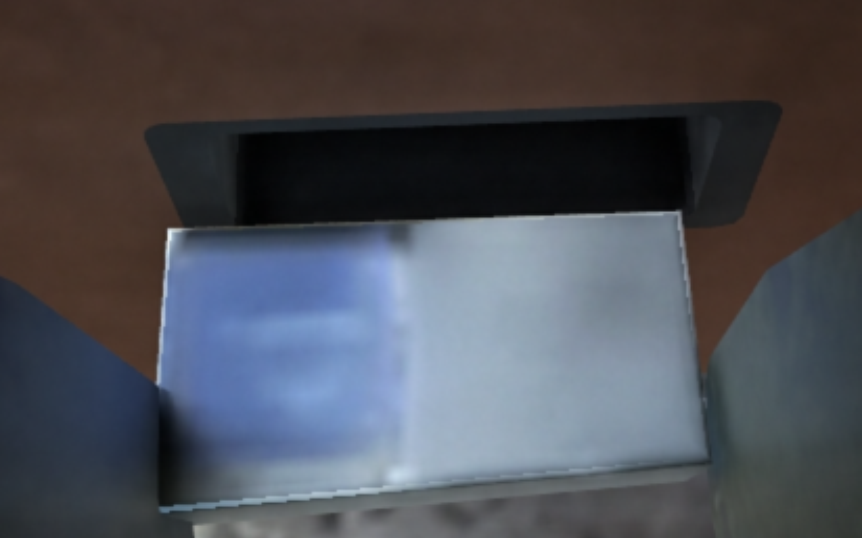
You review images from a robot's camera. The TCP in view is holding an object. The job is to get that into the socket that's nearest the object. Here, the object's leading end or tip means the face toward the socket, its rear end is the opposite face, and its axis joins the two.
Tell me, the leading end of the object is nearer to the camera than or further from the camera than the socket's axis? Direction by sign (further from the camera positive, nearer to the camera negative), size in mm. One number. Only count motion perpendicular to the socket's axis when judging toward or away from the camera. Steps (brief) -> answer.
Leading end at [426, 242], socket at [464, 179]
Gap along the axis ≈ 6.1 mm
Pushed straight in, it lands at [424, 149]
Its miss has a component of 31.1 px nearer to the camera
Scale that way ≈ 6.83 px/mm
Offset = 31.1 / 6.83 = 4.6 mm
Final answer: -4.6

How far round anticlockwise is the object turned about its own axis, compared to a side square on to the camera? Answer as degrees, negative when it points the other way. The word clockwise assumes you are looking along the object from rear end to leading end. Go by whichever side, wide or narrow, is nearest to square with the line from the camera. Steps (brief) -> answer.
Across its leading end, its midline runs from [184, 251] to [669, 234]
Square to the camera, that would run from [183, 249] to [668, 235]
So it's rolled about 1° anticlockwise
Final answer: 1

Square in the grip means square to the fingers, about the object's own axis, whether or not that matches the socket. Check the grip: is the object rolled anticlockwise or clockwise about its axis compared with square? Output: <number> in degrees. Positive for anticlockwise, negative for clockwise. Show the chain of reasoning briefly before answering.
Across its leading end, its midline runs from [184, 251] to [669, 234]
Square in the fingers, that would run from [185, 251] to [669, 234]
So it's rolled about 0°
Final answer: 0

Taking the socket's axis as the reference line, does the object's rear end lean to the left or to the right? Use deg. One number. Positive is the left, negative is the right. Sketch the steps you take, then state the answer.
Leading end at [426, 242]
10 mm back along its center line: [431, 413]
If it were straight, that would be at [431, 407]
The difference has a component of 0.4 px to the left
At about 17.62 px/mm, that's 0.4 / 17.62 = 0.0 mm
Its rear end leans asin(0.0 / 10) = 0° that way
Final answer: 0

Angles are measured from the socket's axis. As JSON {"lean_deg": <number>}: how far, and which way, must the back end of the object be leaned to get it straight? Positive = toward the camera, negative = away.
{"lean_deg": 10}

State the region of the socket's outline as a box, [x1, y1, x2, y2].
[200, 114, 725, 235]

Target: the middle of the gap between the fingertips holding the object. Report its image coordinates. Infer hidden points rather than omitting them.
[418, 334]

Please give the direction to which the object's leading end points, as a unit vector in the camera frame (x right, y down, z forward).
[-0.03, -0.95, 0.30]

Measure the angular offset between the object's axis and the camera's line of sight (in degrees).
77

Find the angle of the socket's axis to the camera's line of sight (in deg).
65
